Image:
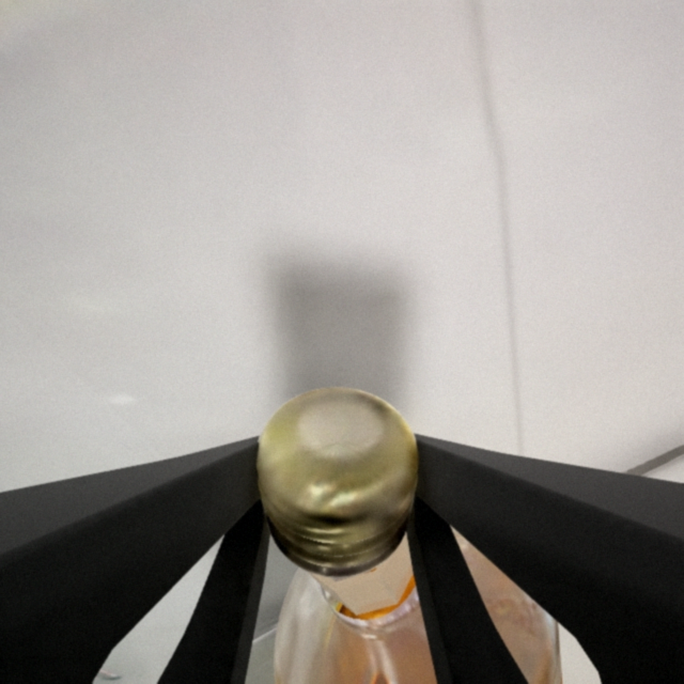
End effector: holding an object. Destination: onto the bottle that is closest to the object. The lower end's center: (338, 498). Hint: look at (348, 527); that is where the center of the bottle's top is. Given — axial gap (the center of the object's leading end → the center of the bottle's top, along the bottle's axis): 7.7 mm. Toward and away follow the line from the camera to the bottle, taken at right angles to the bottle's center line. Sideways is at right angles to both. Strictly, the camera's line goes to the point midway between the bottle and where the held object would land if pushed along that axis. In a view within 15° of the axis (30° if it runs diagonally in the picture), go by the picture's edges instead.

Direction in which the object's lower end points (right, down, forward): [-0.03, 0.76, 0.65]
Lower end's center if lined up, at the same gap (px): (336, 510)
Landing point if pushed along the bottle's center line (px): (349, 516)
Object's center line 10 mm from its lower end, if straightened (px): (320, 472)
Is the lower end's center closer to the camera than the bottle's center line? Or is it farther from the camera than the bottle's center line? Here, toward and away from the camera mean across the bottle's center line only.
Farther
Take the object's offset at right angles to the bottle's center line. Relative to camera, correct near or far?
Near
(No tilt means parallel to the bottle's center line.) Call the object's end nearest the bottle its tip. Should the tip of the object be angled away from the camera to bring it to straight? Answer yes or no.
no
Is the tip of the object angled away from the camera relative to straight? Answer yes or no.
yes
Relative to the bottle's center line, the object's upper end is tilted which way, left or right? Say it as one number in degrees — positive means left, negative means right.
-16
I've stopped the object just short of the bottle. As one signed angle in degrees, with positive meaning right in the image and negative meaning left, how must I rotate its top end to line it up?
-16°
